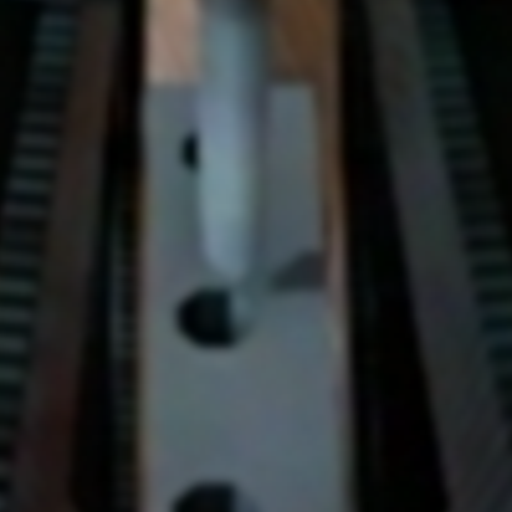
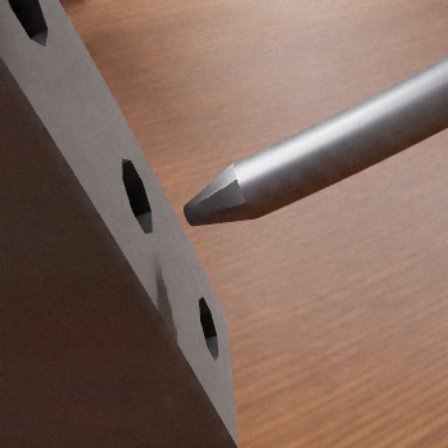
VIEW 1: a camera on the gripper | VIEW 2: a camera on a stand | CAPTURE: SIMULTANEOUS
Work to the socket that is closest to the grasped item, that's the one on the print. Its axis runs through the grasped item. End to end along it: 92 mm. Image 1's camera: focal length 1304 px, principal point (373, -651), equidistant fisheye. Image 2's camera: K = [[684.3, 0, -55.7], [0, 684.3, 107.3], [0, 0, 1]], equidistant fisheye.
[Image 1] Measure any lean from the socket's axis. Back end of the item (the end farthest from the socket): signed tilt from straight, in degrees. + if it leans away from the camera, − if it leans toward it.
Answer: -6°
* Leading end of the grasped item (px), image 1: (234, 274)
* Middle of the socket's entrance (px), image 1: (215, 318)
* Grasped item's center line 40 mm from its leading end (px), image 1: (234, 75)
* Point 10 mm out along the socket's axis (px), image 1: (213, 272)
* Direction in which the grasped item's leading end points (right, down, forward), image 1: [-0.07, 0.94, 0.35]
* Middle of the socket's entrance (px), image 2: (137, 196)
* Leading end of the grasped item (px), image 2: (187, 216)
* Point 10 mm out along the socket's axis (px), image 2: (218, 167)
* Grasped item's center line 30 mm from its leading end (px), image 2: (427, 102)
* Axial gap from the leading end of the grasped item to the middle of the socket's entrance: 4.7 mm
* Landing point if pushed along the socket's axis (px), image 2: (149, 229)
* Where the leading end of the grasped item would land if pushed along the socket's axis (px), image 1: (234, 295)
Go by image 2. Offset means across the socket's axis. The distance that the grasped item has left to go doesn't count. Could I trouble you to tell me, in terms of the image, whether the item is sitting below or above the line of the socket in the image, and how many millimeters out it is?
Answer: Below, 4.1 mm
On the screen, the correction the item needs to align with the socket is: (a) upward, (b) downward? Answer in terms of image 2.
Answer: (a) upward
